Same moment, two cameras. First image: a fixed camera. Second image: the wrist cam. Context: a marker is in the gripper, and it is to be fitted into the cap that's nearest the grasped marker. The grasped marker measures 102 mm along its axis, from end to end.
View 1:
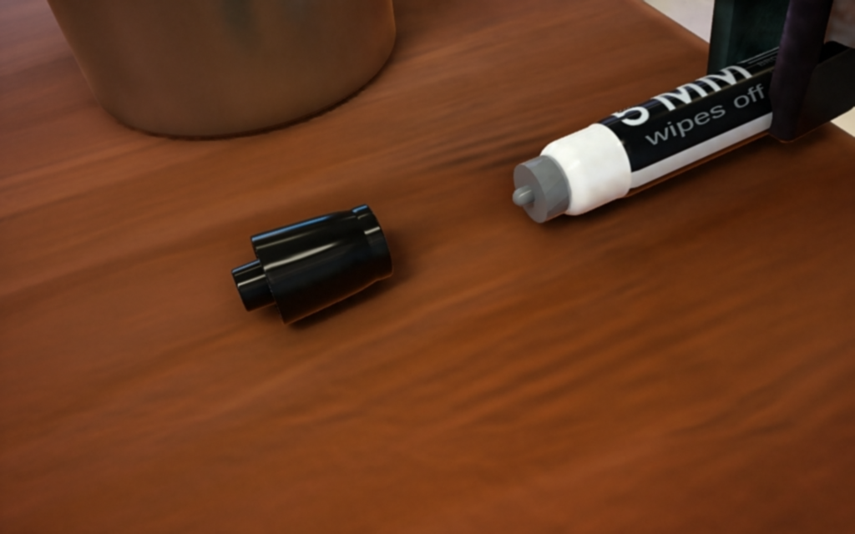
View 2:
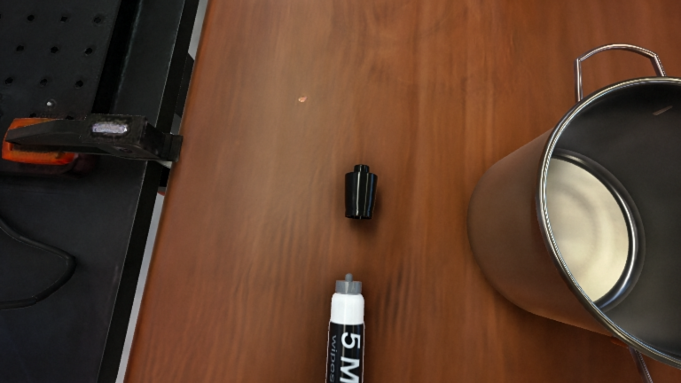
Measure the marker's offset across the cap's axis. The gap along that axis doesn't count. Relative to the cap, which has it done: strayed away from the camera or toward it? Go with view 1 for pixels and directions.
toward
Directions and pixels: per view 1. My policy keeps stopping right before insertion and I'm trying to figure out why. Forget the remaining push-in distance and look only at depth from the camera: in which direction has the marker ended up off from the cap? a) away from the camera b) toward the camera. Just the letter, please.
b
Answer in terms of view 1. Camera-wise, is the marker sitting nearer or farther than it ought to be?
nearer
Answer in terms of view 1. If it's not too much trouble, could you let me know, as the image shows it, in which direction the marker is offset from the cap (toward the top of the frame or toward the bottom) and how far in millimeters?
Toward the bottom of the frame, 2 mm
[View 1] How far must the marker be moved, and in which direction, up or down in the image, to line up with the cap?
2 mm up
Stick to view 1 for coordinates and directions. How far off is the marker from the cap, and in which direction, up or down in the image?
2 mm down
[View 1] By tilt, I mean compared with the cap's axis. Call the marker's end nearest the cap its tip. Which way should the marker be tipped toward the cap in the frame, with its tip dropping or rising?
rising
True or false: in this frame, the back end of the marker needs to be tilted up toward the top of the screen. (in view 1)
False
